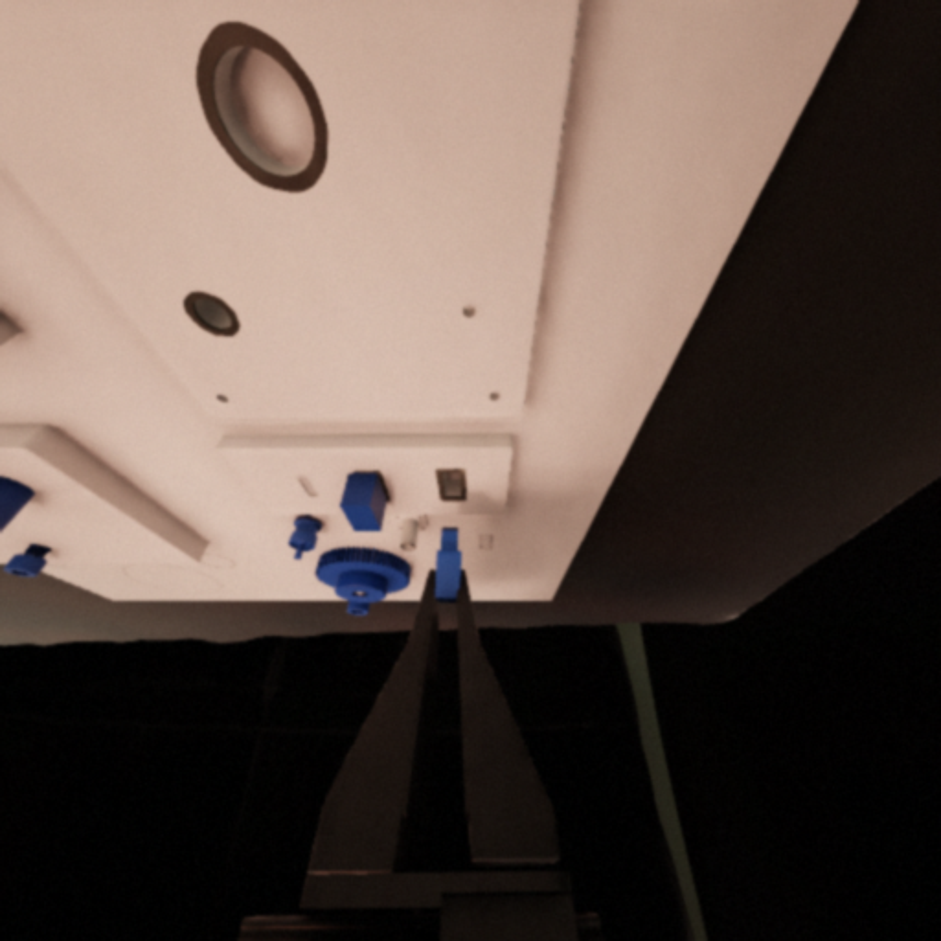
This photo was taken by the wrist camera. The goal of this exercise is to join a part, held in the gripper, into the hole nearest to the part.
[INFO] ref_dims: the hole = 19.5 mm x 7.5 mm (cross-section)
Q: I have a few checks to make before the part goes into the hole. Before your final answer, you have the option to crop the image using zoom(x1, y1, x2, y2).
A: zoom(360, 470, 560, 670)
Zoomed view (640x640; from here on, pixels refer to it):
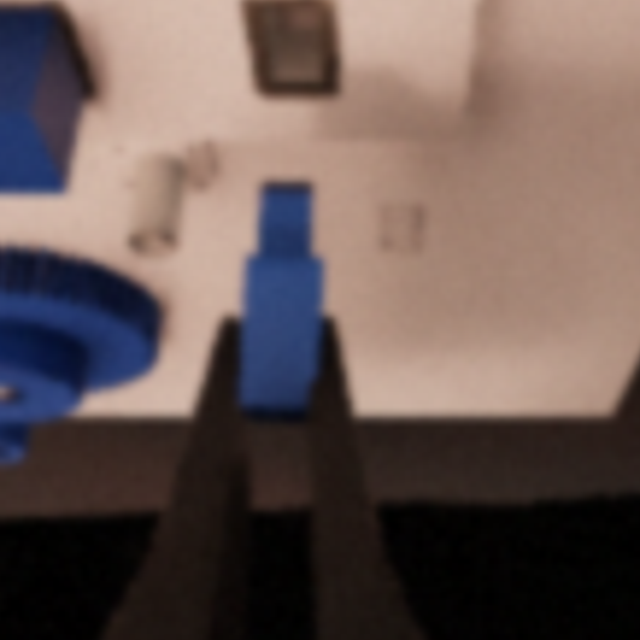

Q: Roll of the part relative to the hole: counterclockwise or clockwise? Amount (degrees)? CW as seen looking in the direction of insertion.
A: Clockwise, 6°

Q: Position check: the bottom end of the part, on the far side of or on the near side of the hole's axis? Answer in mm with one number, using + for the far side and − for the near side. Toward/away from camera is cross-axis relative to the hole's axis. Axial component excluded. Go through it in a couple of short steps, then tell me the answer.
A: Leading end at (284, 206), hole at (294, 49)
Gap along the axis ≈ 21.0 mm
Pushed straight in, it lands at (290, 73)
Its miss has a component of 23.7 px to the far side
Scale that way ≈ 4.04 px/mm
Offset = 23.7 / 4.04 = 5.9 mm
Answer: 5.9

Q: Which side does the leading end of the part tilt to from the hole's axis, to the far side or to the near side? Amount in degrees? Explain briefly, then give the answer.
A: Leading end at (284, 206)
20 mm back along its center line: (278, 363)
If it were straight, that would be at (277, 356)
The difference has a component of 8.3 px to the far side
At about 2.97 px/mm, that's 8.3 / 2.97 = 2.8 mm
Its tail end leans asin(2.8 / 20) = 8° that way, so its leading end points to the near side
Answer: Near side, 8°

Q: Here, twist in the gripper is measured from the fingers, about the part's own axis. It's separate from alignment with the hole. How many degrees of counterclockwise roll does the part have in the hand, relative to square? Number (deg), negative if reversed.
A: -5

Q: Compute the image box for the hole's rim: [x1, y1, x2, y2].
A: [261, 7, 323, 88]

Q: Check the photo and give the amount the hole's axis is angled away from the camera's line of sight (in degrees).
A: 55°

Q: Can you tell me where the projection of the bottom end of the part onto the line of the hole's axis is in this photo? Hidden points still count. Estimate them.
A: (288, 185)
